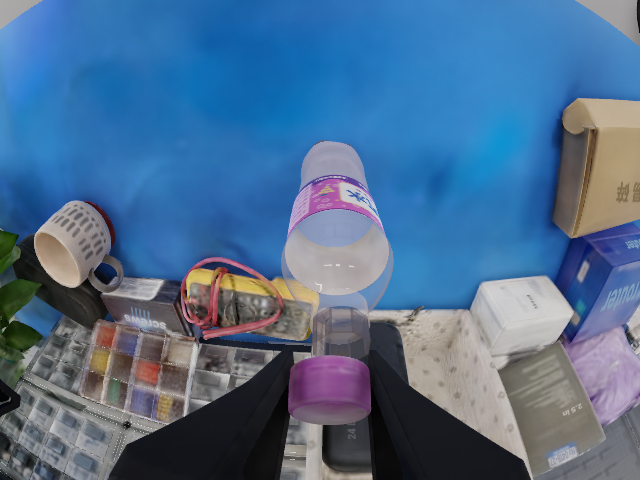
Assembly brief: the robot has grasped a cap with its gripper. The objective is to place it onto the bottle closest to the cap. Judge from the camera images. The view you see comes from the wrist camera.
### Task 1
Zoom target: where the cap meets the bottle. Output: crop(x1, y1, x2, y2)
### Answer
crop(270, 300, 410, 440)
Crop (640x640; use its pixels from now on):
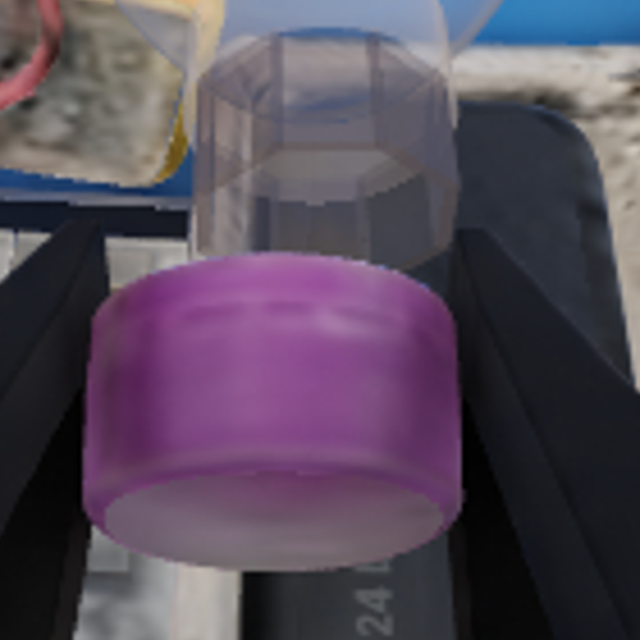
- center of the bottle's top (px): (325, 221)
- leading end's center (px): (273, 337)
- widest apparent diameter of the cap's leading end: 364 px
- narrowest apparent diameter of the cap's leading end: 154 px
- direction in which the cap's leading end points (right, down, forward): [0.02, -0.62, 0.79]
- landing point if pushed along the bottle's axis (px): (272, 223)
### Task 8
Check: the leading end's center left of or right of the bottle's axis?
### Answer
left
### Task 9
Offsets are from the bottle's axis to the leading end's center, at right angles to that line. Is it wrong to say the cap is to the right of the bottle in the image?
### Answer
Yes
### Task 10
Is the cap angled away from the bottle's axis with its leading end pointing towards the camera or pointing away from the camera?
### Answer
towards
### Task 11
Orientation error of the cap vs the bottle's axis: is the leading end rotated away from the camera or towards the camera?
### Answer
towards
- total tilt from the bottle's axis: 5°
